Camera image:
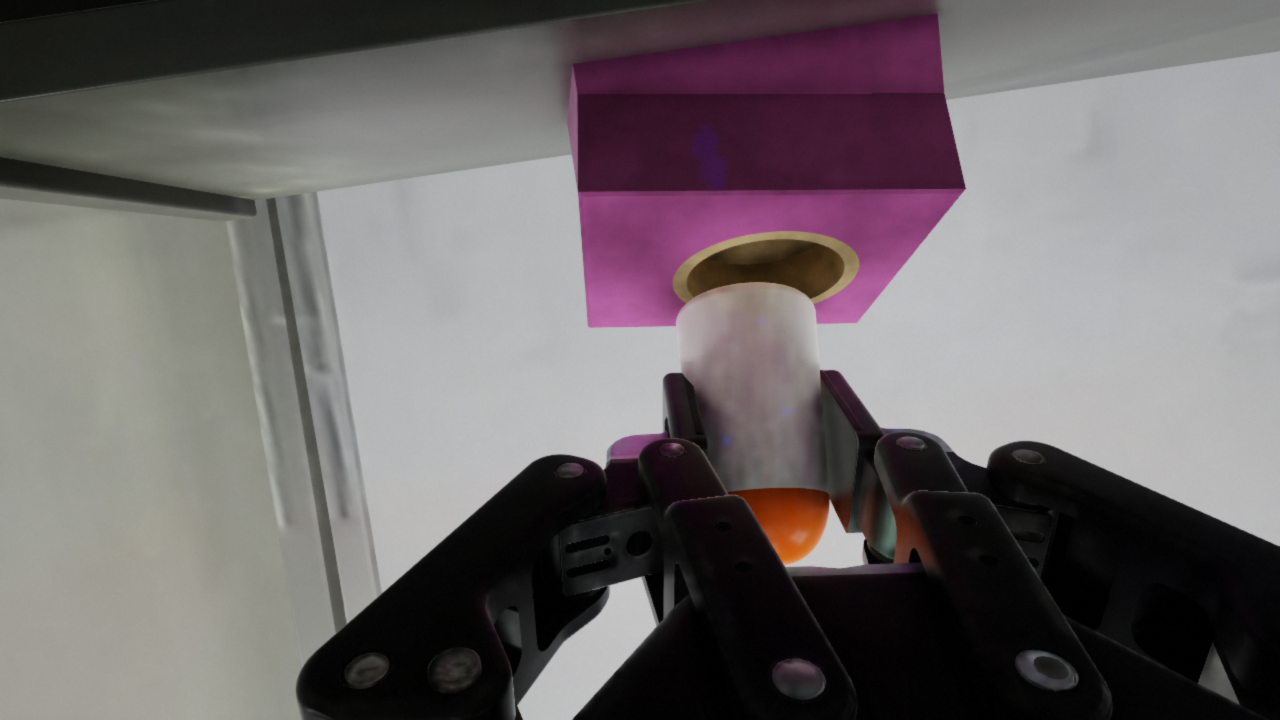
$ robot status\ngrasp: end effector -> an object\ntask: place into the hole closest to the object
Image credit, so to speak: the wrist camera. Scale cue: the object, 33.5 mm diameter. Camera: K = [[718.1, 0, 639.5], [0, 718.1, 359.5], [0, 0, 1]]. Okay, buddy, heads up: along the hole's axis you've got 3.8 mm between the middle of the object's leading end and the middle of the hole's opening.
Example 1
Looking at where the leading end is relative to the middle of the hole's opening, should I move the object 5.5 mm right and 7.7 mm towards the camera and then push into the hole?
Yes. It's already straight, so go ahead.
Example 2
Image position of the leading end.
[743, 309]
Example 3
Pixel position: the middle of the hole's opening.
[764, 278]
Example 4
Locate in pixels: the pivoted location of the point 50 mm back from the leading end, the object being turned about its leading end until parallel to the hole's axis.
[763, 516]
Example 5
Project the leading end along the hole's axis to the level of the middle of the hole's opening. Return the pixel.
[742, 295]
